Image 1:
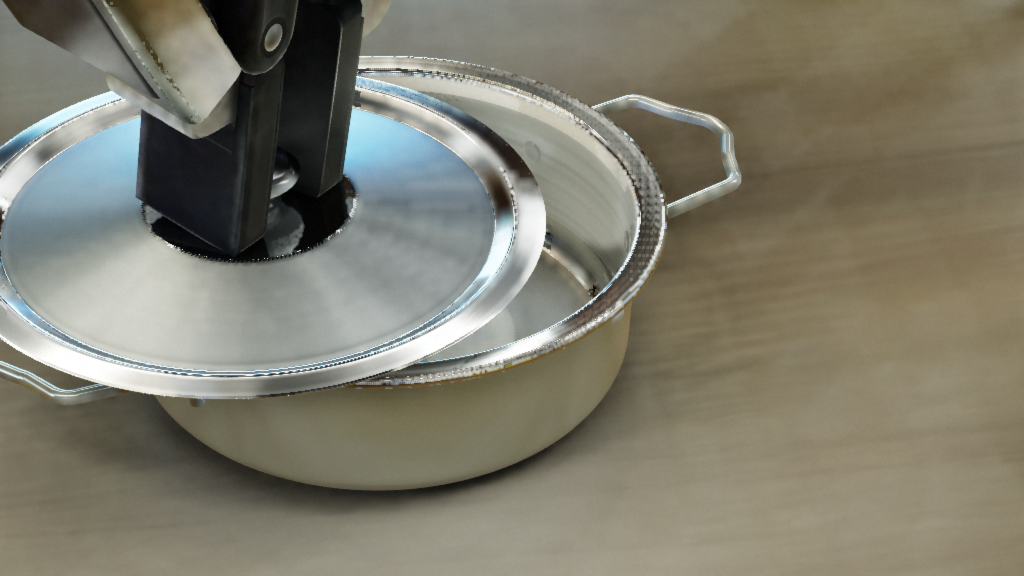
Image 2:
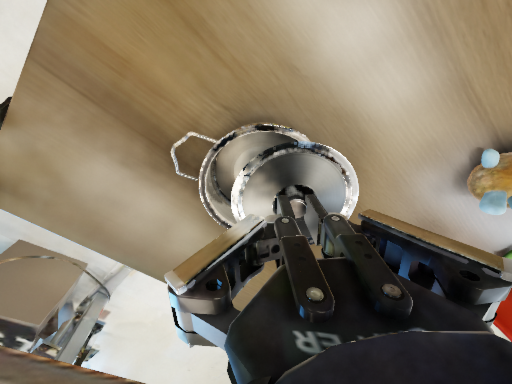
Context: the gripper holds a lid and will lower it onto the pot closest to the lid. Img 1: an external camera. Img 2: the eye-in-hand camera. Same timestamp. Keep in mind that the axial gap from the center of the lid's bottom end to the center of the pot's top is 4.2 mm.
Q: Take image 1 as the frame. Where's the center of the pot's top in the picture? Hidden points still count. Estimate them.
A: (381, 198)

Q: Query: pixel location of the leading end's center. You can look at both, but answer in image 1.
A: (250, 223)

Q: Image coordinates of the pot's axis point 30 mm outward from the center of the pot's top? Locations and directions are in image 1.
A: (378, 47)

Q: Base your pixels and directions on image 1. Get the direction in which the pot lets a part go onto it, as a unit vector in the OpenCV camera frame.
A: [-0.03, 0.80, 0.60]

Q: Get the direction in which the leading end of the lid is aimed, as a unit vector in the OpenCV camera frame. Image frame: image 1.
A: [-0.03, 0.81, 0.58]

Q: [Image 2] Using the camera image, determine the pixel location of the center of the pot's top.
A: (263, 189)

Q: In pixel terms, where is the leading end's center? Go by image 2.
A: (293, 201)

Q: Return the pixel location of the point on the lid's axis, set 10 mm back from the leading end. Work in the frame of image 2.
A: (296, 208)

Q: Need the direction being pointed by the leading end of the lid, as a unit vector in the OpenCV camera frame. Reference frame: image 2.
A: [-0.03, -0.52, 0.85]

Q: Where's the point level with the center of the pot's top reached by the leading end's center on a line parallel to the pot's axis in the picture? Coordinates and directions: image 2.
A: (292, 198)

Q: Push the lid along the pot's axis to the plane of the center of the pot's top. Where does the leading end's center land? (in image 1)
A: (252, 244)

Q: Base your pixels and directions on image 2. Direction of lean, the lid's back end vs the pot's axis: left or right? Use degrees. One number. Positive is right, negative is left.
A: -1

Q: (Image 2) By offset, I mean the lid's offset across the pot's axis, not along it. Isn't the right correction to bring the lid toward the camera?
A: Yes

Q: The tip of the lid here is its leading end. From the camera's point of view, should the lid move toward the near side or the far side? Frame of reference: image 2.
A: Toward the near side.

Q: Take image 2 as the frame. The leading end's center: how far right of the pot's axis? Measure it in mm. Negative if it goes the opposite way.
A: 20

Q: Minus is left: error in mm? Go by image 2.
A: 20 mm

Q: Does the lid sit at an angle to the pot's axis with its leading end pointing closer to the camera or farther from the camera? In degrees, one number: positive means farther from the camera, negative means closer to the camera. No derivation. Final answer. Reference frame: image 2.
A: 0
